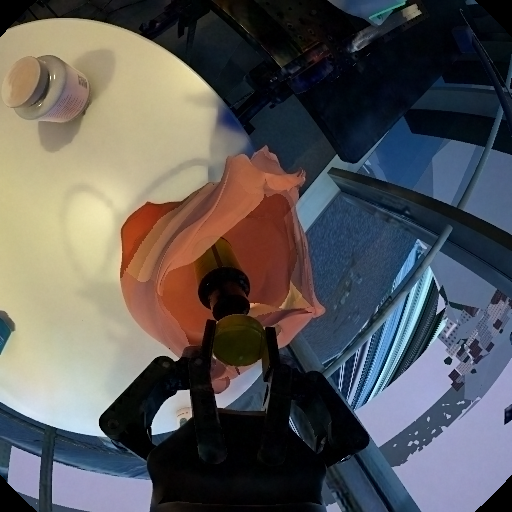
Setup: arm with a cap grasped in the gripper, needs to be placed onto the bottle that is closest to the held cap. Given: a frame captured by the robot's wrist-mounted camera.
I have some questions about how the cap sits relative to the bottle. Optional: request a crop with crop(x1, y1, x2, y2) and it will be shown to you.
crop(180, 270, 290, 380)
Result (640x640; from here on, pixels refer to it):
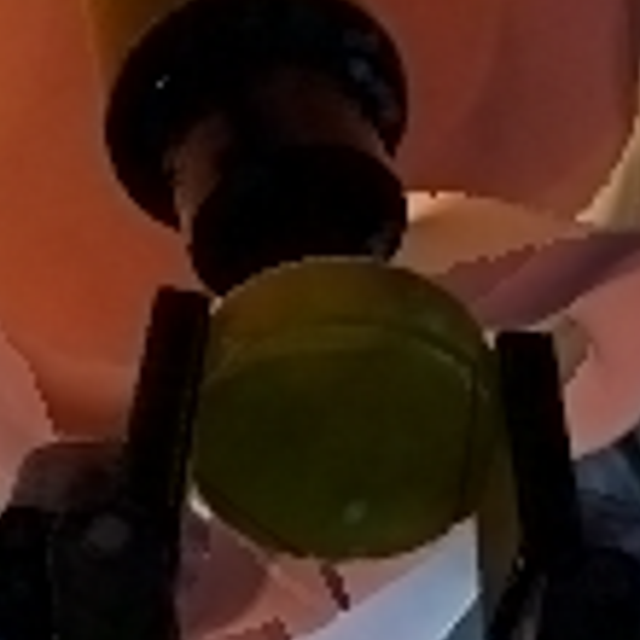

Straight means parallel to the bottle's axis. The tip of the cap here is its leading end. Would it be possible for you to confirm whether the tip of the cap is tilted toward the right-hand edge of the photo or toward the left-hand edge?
It is tilted toward the right-hand edge.

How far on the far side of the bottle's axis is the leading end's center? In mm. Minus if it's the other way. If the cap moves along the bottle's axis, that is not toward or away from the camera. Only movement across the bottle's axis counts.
4.3

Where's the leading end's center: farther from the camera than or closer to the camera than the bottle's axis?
Farther

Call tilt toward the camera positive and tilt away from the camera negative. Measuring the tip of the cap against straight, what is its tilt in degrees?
-10°

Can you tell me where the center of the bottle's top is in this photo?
(300, 233)

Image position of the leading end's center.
(342, 376)

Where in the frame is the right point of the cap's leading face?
(488, 345)

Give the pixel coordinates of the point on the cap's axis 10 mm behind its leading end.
(342, 426)

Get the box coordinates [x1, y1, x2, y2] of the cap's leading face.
[193, 256, 492, 480]

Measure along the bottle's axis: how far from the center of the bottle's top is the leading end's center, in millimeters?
24.8 mm

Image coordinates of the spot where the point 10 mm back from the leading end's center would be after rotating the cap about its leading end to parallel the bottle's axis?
(363, 431)

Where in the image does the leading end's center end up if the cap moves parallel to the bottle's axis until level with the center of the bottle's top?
(298, 256)

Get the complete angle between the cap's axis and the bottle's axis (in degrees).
16

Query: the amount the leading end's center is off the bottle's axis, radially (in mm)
4.5
